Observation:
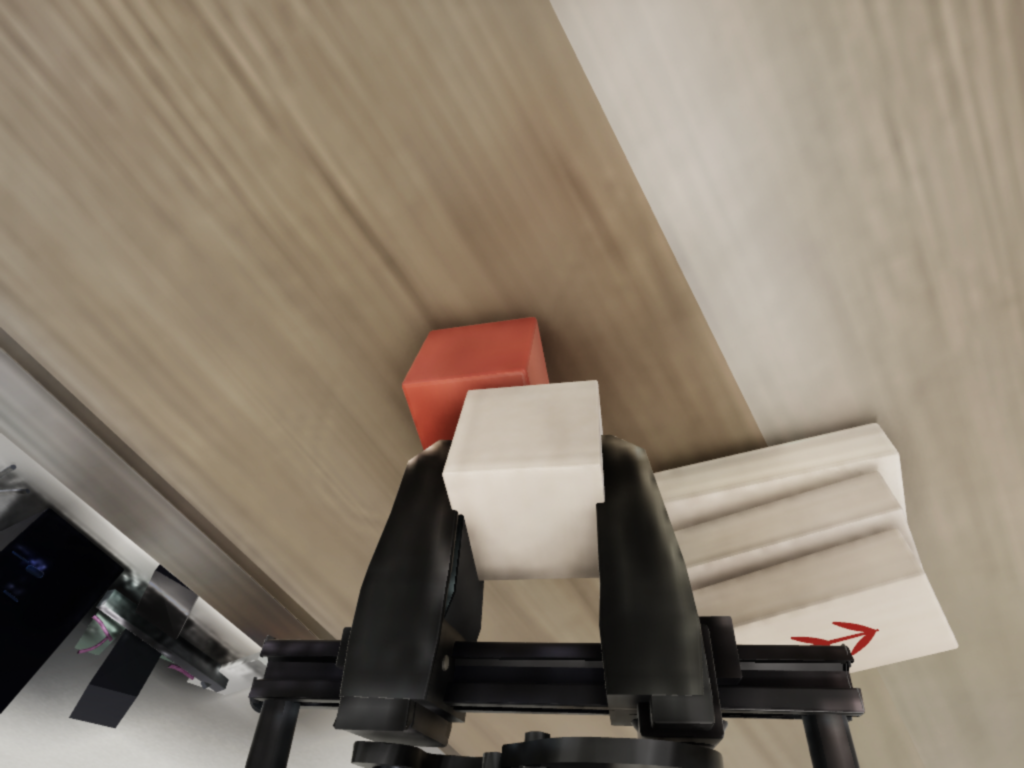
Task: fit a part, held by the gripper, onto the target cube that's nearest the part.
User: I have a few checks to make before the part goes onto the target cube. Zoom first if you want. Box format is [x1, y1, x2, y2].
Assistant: [230, 100, 750, 620]
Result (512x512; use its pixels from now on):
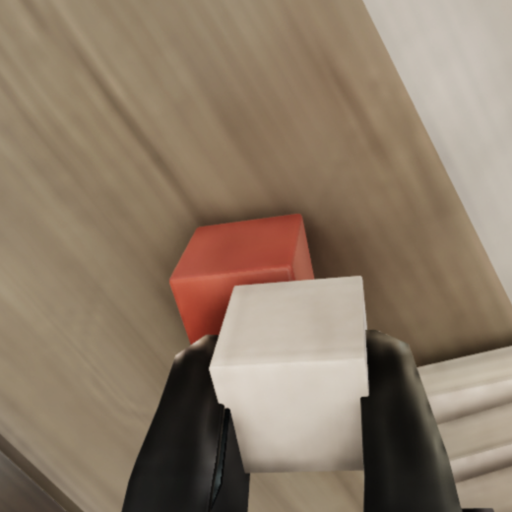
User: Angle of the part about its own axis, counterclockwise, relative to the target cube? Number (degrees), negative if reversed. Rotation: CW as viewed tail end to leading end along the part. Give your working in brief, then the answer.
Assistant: Across its leading end, its midline runs from (245, 335) to (367, 328)
Matched to the target cube, that would run from (245, 338) to (366, 325)
So it's rolled about 3° clockwise
Answer: -3
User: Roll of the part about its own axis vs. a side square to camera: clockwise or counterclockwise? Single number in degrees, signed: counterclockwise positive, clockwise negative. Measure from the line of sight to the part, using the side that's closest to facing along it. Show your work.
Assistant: Across its leading end, its midline runs from (245, 335) to (367, 328)
Square to the camera, that would run from (244, 325) to (366, 338)
So it's rolled about 12° counterclockwise
Answer: +12
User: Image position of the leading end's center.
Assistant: (305, 332)
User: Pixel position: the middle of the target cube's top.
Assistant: (242, 324)
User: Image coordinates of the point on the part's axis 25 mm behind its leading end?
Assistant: (297, 408)
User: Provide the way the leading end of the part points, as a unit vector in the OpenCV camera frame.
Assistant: [0.10, -0.52, 0.85]
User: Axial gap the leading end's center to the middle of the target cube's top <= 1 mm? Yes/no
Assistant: yes
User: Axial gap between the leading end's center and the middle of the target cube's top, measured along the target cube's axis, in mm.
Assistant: 0.6 mm
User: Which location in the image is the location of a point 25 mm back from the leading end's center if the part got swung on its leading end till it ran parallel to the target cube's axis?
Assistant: (295, 408)
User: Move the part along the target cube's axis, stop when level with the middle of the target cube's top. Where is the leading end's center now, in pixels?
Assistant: (305, 330)
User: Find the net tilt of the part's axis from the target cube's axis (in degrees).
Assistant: 1°
